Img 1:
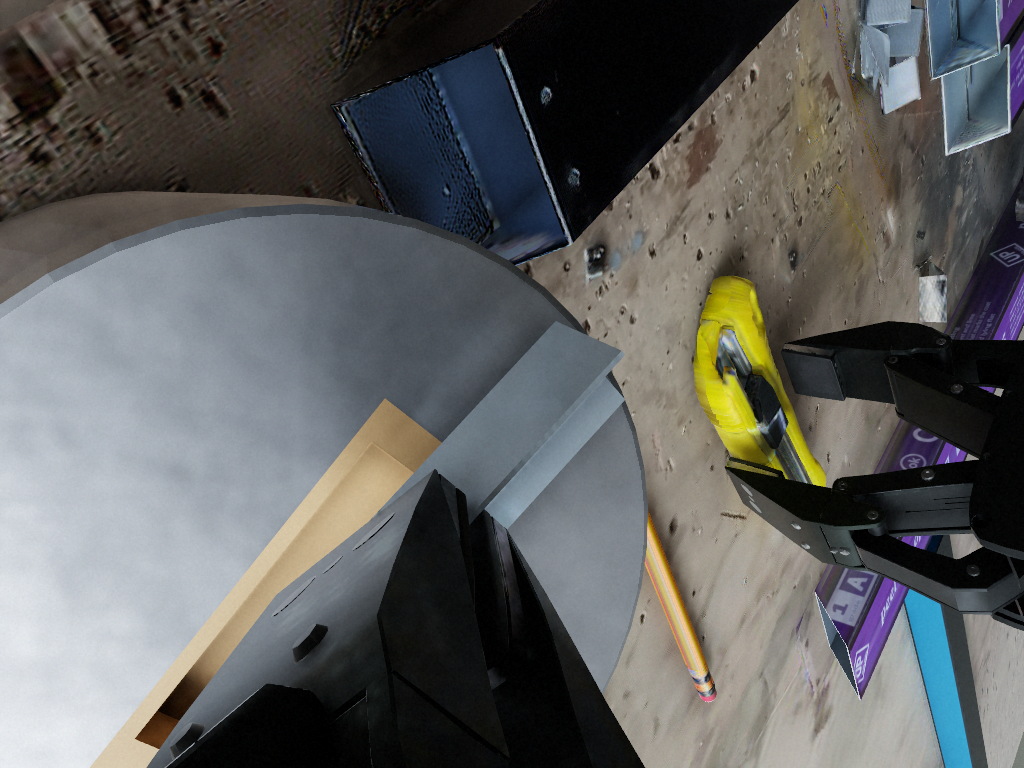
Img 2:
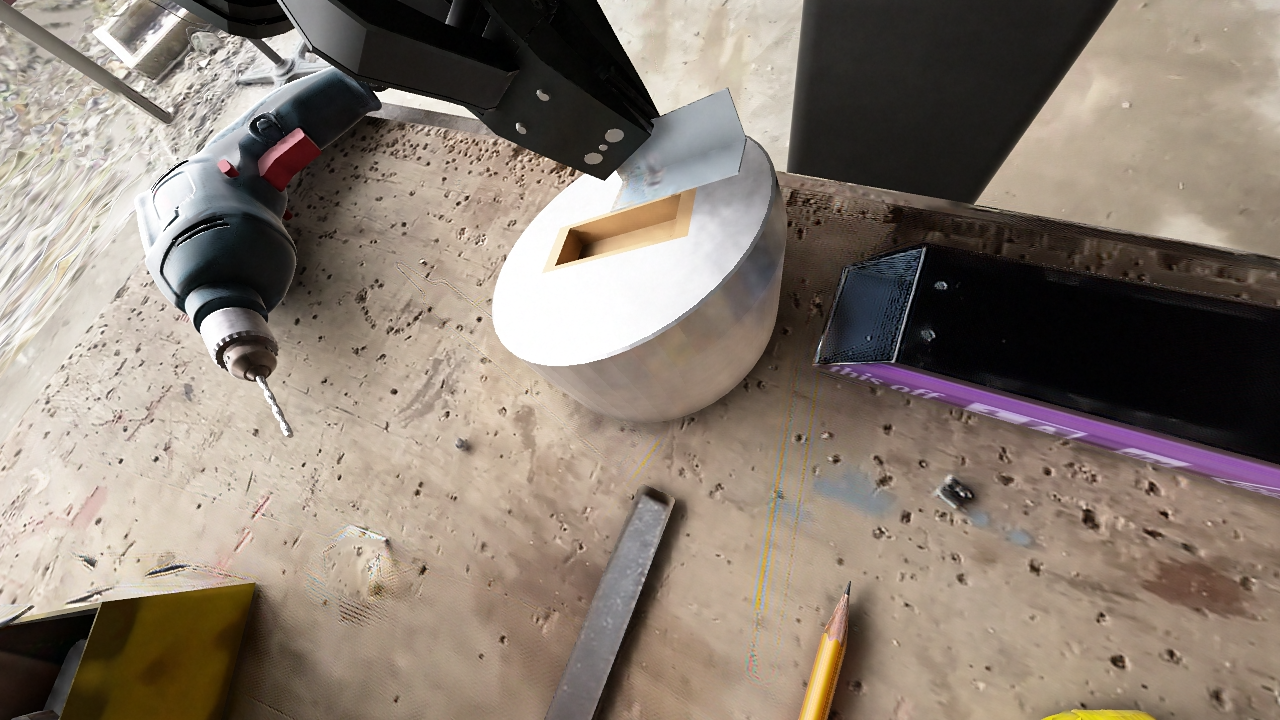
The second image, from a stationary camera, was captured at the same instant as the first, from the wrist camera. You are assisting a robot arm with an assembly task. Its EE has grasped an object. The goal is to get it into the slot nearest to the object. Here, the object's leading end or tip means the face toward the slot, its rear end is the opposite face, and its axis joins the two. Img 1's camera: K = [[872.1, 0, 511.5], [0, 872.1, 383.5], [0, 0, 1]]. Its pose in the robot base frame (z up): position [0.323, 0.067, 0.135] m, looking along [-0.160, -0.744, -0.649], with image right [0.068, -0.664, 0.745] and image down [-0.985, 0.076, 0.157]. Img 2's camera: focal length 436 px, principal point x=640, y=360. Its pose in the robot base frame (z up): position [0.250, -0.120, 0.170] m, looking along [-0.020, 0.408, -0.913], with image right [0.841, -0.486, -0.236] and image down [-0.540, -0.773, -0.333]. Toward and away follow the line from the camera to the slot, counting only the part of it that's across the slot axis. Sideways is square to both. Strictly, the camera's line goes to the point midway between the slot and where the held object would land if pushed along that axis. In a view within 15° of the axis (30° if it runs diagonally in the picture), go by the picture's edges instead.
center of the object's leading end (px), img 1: x=477, y=483
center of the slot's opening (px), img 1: x=315, y=620
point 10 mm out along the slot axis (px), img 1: x=334, y=655
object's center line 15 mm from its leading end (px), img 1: x=524, y=527
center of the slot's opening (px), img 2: x=615, y=231
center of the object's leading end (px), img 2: x=674, y=178
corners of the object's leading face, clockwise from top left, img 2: x=624, y=182, x=747, y=139, x=738, y=174, x=611, y=213
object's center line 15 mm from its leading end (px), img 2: x=654, y=138
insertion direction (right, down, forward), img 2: [0.46, 0.54, 0.71]
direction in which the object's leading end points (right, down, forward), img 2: [0.49, 0.54, 0.68]
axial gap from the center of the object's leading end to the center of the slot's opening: 12.8 mm
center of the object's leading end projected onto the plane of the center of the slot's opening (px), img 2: x=689, y=208
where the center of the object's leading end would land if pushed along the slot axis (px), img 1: x=441, y=453
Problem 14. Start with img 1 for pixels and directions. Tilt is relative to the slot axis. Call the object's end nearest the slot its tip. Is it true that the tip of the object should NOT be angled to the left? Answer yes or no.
no
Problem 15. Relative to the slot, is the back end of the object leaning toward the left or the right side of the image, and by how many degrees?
Toward the left side, 2.3 degrees
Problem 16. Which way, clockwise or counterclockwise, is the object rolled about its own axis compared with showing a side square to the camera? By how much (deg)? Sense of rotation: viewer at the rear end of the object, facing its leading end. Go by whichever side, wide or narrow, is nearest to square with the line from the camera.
counterclockwise, 0.5°
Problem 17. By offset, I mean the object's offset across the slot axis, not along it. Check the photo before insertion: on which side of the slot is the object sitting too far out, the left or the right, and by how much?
The right, 29.9 mm
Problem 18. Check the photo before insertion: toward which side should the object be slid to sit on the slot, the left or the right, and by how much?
The left, 29.9 mm
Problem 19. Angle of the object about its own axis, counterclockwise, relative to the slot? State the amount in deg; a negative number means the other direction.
-4.3
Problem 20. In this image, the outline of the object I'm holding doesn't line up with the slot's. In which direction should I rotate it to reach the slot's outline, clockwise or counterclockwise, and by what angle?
Counterclockwise, 4.3°.
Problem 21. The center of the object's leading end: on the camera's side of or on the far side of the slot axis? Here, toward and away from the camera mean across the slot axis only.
camera's side
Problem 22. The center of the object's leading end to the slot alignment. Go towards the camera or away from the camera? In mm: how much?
away, 8.2 mm
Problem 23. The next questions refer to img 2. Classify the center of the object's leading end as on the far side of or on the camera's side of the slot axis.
camera's side
